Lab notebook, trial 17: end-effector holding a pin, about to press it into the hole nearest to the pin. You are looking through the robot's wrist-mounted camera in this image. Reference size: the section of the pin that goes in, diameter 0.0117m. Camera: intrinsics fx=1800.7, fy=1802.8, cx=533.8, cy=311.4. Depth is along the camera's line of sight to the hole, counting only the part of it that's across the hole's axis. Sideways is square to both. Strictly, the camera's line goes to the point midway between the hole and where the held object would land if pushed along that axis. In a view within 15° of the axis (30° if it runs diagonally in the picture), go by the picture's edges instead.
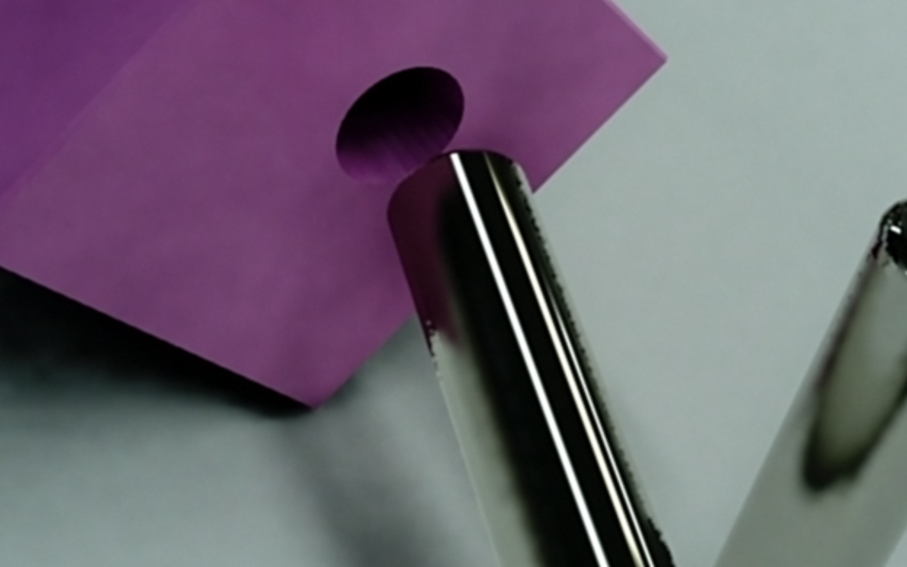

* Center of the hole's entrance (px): (400, 126)
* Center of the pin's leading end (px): (453, 190)
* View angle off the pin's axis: 51 deg
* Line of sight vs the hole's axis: 49 deg
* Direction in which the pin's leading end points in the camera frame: [-0.29, -0.78, 0.56]
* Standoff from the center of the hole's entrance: 11.0 mm
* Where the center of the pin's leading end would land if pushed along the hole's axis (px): (390, 110)
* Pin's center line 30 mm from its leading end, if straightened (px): (655, 449)
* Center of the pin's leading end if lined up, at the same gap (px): (463, 206)
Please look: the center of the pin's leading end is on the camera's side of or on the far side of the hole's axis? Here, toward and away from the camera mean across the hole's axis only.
Camera's side
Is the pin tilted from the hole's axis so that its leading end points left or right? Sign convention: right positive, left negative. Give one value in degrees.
14
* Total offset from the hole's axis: 2.4 mm
